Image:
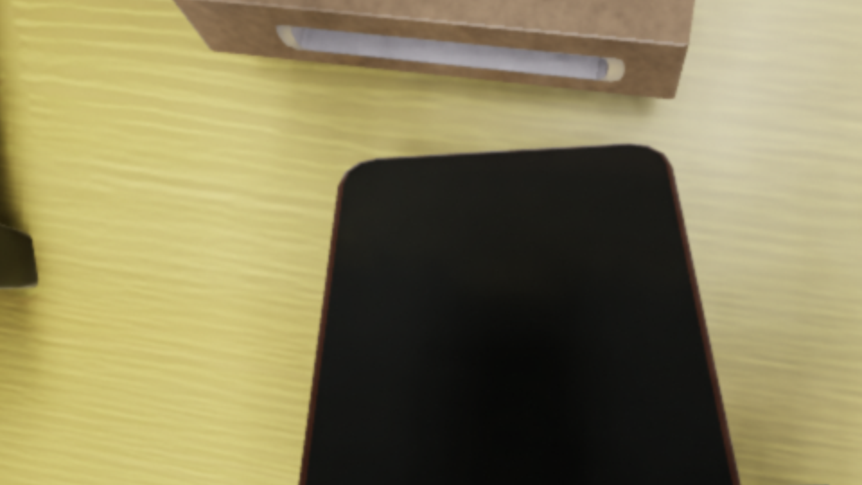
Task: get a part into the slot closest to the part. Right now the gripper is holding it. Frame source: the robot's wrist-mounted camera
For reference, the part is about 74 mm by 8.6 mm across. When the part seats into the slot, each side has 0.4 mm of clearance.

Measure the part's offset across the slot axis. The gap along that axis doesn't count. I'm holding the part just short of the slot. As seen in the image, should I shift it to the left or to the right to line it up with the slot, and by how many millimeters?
To the left, 17.2 mm

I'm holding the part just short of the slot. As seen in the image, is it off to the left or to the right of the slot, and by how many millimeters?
To the right, 17.2 mm

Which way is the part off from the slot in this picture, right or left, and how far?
Right, 17.2 mm

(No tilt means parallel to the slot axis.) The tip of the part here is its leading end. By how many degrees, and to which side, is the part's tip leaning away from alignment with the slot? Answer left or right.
7 degrees, left

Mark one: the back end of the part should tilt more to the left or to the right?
left

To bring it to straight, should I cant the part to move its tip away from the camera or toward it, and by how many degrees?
Tip toward the camera, 27°
